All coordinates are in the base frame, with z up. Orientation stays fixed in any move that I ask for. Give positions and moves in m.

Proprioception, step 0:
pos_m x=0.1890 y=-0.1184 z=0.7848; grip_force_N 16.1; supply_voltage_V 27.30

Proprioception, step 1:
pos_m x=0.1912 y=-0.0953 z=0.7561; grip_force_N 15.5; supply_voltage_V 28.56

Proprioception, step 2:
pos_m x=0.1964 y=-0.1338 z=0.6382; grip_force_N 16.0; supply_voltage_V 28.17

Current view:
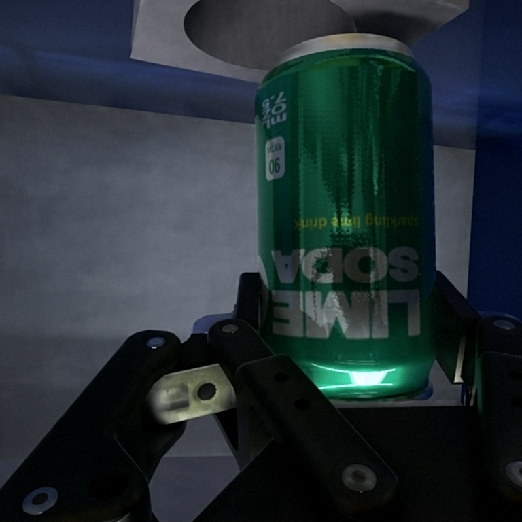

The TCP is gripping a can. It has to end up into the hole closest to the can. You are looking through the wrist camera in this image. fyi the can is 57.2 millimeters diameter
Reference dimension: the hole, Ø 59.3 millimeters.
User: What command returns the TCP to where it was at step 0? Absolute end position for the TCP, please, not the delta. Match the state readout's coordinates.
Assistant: x=0.1890 y=-0.1184 z=0.7848
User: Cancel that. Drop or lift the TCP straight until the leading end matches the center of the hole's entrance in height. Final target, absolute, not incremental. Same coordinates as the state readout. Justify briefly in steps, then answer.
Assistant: Now at x=0.1964 y=-0.1338 z=0.6382
Move by x=0.0000 y=0.0000 z=-0.0120
x: 0.1964 + 0.0000 = 0.1964
y: -0.1338 + 0.0000 = -0.1338
z: 0.6382 - 0.0120 = 0.6262
So: x=0.1964 y=-0.1338 z=0.6262
